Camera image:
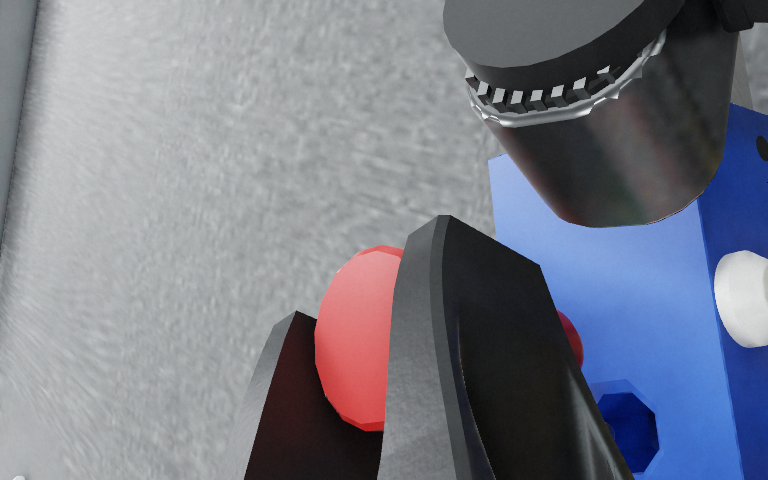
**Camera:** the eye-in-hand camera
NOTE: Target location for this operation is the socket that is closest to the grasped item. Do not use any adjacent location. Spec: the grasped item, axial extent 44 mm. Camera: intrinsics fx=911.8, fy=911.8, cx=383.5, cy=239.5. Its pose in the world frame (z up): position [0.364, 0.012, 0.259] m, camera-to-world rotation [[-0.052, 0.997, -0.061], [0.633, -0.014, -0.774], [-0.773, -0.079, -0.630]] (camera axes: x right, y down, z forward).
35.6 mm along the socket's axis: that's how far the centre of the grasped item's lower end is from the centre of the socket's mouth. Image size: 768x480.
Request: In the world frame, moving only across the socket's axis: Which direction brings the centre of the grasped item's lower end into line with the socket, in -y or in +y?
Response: -y
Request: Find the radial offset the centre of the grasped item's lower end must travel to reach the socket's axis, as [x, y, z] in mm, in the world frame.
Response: [17.6, -12.8, 0.0]
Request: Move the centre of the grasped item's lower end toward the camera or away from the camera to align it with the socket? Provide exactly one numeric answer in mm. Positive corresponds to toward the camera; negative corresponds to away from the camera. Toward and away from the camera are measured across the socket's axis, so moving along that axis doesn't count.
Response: -15.4
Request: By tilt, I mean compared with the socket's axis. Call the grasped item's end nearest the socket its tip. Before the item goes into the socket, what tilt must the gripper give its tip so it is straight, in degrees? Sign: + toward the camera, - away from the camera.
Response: +4°
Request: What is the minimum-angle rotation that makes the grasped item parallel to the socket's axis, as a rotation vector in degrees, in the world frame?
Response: [4, 4, 0]
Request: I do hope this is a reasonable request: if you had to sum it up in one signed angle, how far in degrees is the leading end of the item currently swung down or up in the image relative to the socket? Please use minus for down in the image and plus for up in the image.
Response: -3°
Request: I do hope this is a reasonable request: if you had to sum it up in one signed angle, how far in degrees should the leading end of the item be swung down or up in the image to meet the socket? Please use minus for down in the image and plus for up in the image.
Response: +3°
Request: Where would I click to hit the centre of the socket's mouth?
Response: (615, 434)
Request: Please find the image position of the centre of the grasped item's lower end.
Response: (555, 354)
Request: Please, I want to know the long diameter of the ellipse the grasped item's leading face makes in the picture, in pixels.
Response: 78 px
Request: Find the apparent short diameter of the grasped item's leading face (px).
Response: 63 px
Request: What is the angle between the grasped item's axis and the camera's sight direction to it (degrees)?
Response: 36 degrees
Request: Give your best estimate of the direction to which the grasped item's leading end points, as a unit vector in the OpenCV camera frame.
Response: [0.73, 0.14, 0.67]
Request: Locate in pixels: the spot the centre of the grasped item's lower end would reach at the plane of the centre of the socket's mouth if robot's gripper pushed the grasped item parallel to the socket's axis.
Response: (672, 354)
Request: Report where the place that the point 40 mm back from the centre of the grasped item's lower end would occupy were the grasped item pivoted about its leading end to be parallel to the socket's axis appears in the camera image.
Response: (376, 354)
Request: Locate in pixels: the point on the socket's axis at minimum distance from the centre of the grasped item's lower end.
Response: (497, 444)
